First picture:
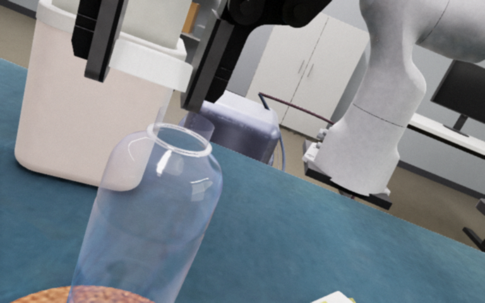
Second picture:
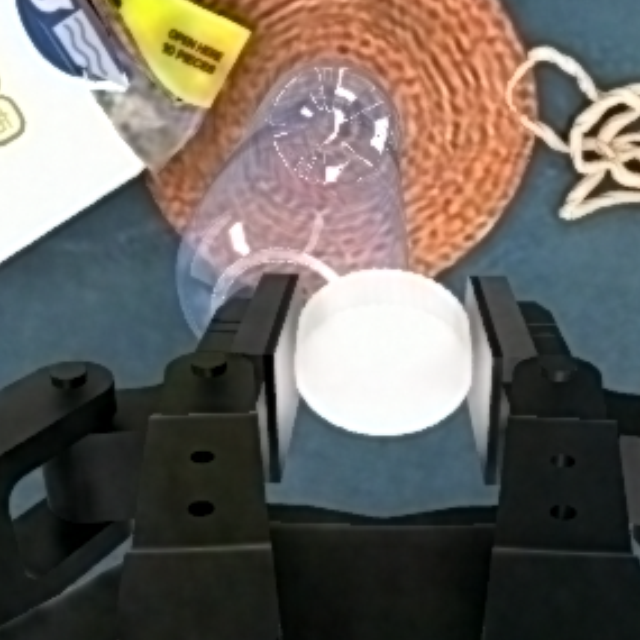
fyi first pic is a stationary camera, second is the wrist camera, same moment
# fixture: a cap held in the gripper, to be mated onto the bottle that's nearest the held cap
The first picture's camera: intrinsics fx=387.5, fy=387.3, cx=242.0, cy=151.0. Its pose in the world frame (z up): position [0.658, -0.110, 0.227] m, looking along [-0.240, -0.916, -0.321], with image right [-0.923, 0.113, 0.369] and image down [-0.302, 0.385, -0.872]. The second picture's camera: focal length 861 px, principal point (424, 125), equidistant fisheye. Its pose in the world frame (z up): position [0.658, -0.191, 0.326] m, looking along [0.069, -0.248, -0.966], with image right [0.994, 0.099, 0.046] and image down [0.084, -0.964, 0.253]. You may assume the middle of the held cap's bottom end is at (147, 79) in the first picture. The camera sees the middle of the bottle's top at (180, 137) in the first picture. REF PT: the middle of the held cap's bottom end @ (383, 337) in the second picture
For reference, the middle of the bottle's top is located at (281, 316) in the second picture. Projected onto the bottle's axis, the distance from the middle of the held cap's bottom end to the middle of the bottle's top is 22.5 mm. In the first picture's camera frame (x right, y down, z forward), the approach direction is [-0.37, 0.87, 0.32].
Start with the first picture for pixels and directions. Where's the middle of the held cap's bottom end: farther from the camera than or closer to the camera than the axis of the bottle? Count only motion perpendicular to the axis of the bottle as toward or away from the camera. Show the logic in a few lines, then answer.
The first picture: leading end at (147, 79), bottle at (180, 137)
The second picture: leading end at (383, 337), bottle at (281, 316)
Let g be the gap along the axis, d the offset away from the first picture's camera, and s the offset to the right in the first picture
s ≈ -20.3 mm
In the first picture it looks 17.3 mm out along the axis: 0.94 g + 0.34 d + 0.02 s = 17.3
In the second picture it looks -0.5 mm out along the axis: 0.47 g + 0.87 d + 0.12 s = -0.5
Solving: g = 22.4 mm, d = -9.9 mm
Final answer: closer
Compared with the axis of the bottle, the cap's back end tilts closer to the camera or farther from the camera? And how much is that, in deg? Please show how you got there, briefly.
Leading end at (147, 79)
10 mm back along its center line: (155, 55)
If it were straight, that would be at (155, 55)
The difference has a component of 1.0 px farther from the camera
At about 0.48 px/mm, that's 1.0 / 0.48 = 2.1 mm
Its back end leans asin(2.1 / 10) = 12° that way, so its leading end points closer to the camera
Final answer: 12 degrees farther
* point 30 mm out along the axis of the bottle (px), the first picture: (202, 75)
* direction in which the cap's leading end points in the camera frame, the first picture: [-0.33, 0.94, 0.12]
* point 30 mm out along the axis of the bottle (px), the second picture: (264, 392)
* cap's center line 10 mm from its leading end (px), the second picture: (383, 374)
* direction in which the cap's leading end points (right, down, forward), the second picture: [-0.03, -0.45, 0.89]
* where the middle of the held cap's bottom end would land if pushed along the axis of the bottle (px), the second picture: (383, 284)
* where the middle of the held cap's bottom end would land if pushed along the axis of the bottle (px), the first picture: (131, 130)
